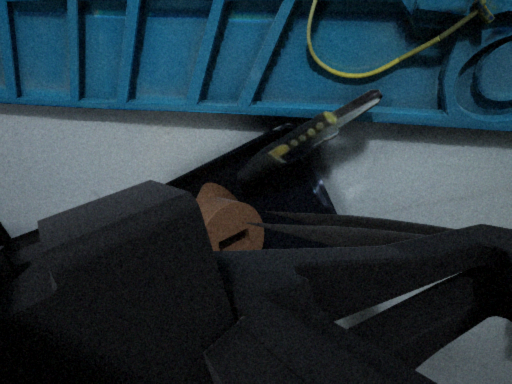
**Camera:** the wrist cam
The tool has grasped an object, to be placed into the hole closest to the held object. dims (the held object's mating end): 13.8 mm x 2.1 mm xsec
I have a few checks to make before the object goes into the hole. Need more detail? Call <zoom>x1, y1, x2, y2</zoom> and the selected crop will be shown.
<zoom>170, 90, 370, 290</zoom>
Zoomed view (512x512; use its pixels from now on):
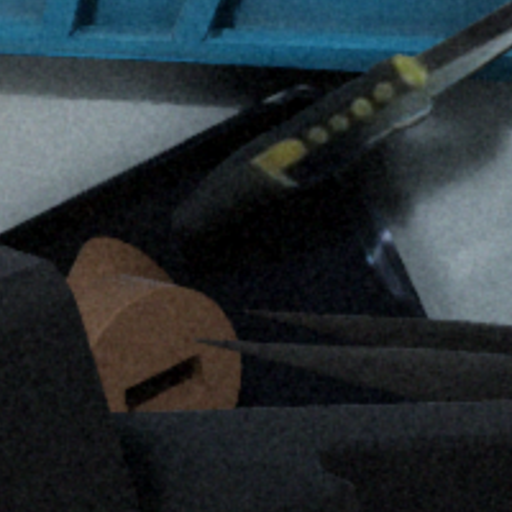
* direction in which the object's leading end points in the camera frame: [-0.74, -0.06, 0.67]
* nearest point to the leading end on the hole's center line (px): (219, 409)
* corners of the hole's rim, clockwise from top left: (122, 391), (199, 352), (206, 384), (130, 425)

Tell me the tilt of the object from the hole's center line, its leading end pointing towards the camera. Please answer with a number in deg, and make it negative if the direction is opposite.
6.2

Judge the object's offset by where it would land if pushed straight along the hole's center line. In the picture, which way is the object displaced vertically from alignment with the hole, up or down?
Up

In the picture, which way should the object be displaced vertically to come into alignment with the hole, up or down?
Down

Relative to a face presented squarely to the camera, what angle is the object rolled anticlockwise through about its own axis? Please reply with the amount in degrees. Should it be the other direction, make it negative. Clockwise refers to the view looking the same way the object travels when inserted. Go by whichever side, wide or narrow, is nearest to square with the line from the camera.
28.2

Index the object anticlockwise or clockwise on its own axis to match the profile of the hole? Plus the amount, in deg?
anticlockwise, 0.4°
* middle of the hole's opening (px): (166, 387)
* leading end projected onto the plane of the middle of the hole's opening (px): (166, 309)

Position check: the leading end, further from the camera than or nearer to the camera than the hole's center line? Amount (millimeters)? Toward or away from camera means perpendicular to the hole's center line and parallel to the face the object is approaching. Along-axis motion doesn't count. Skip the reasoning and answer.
nearer, 6.4 mm

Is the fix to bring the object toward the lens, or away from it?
Away from the lens, 6.4 mm.
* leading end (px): (220, 324)
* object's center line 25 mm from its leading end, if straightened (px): (325, 353)
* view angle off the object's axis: 48.4°
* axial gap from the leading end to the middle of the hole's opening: 16.3 mm

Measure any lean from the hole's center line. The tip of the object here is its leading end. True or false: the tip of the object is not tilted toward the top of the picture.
True

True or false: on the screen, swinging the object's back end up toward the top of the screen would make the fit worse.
True
